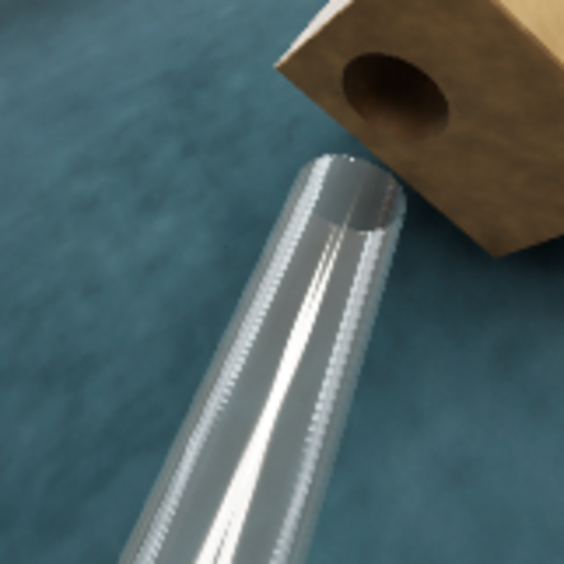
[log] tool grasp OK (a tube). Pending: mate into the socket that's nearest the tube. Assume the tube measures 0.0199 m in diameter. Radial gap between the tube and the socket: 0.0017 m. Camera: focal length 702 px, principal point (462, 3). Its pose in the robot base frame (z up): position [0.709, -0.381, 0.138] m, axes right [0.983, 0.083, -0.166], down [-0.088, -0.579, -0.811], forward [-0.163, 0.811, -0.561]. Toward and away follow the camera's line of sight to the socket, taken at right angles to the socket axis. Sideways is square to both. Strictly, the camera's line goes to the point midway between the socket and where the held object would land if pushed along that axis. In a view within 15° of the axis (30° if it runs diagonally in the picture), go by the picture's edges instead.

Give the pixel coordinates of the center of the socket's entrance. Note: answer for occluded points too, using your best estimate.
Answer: (394, 99)

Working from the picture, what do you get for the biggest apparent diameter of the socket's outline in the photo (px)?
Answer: 118

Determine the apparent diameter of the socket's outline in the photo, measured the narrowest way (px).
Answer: 74

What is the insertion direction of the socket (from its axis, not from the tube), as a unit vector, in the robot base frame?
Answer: [0.27, 0.96, 0.00]

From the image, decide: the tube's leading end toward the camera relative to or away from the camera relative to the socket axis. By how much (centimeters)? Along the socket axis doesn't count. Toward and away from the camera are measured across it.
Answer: 0.13 cm away

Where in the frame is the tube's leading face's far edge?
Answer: (334, 225)

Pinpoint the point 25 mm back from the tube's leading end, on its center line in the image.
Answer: (302, 326)

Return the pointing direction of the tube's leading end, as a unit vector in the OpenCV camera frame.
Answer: [0.16, -0.55, 0.82]

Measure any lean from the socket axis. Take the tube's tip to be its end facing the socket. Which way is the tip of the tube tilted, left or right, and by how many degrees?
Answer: Left, 8 degrees

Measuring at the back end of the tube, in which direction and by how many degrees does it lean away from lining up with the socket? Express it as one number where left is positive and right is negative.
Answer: -8°

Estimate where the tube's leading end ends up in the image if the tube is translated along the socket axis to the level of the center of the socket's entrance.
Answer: (402, 108)

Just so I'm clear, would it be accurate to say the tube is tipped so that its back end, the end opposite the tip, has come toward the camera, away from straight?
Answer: Yes

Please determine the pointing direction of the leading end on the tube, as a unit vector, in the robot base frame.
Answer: [0.07, 1.00, -0.04]

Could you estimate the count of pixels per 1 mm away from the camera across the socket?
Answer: 3.2

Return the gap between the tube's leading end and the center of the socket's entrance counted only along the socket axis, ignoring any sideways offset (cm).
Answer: 2.19

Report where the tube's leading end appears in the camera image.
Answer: (351, 194)

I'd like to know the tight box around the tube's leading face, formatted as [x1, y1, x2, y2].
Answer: [296, 154, 406, 232]

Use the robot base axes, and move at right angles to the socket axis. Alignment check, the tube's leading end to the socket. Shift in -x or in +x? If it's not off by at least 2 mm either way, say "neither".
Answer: neither

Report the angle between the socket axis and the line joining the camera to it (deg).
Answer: 52

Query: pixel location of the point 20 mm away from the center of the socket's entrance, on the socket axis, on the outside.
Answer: (347, 176)

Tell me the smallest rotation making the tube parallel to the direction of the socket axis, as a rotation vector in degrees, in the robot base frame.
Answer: [2, -1, -12]
